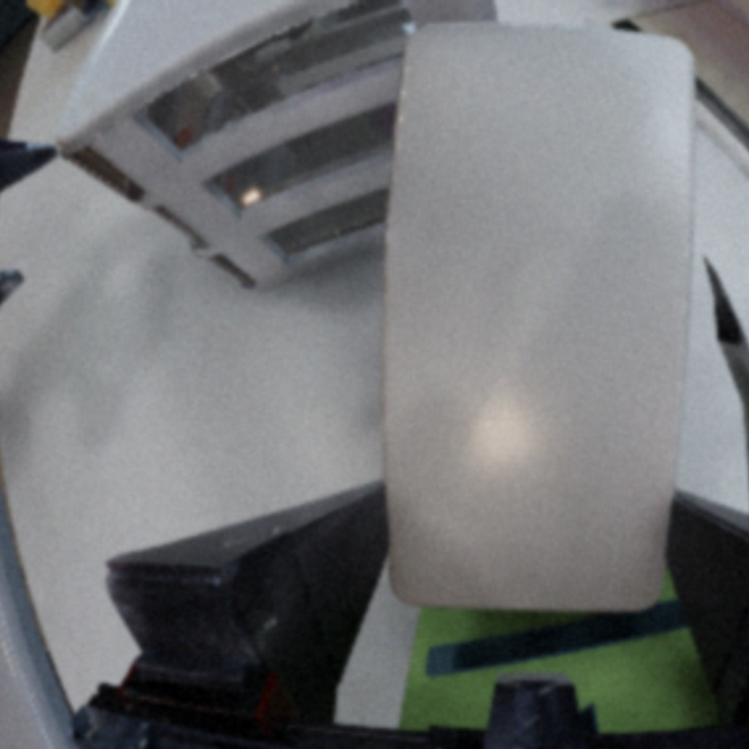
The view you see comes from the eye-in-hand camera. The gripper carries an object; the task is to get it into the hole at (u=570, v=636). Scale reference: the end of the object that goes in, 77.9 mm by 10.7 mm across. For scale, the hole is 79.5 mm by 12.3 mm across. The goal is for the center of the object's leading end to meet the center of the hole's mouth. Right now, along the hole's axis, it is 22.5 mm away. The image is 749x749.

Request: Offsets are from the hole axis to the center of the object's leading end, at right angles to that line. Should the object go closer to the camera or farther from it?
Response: Farther

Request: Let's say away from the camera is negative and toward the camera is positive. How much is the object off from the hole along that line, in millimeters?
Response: +7 mm

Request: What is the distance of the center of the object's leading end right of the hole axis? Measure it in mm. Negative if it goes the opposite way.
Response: -11

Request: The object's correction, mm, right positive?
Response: 11 mm

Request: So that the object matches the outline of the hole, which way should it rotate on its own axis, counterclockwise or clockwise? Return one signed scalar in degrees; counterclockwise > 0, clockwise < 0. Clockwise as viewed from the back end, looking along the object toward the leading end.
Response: 1

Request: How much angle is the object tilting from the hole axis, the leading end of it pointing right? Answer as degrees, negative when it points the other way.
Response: -15

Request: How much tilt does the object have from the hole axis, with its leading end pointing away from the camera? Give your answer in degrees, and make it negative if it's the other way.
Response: -10

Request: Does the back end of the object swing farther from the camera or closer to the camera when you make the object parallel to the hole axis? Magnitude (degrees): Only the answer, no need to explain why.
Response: 10 degrees closer

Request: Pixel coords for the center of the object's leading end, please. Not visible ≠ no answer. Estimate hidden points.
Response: [526, 605]

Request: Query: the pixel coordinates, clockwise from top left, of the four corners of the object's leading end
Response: [408, 593], [643, 598], [650, 614], [401, 609]

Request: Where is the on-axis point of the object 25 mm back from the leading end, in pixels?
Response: [528, 524]

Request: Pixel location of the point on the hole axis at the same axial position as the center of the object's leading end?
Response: [557, 583]

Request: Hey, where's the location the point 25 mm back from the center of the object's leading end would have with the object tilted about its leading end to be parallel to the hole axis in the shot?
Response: [505, 534]
